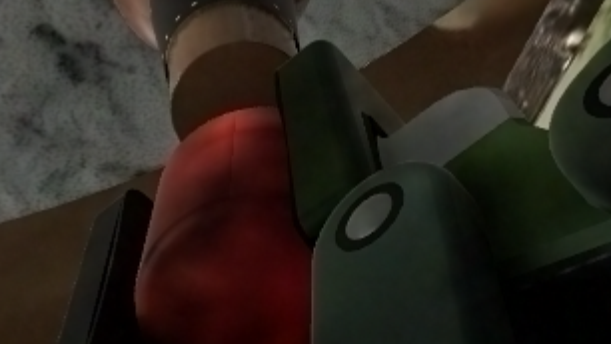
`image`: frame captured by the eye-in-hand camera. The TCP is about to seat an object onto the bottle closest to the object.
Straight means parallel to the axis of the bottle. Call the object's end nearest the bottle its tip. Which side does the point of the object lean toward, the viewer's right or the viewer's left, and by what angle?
The viewer's right, 5°
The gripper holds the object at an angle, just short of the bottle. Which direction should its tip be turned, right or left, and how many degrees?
Left, 5 degrees
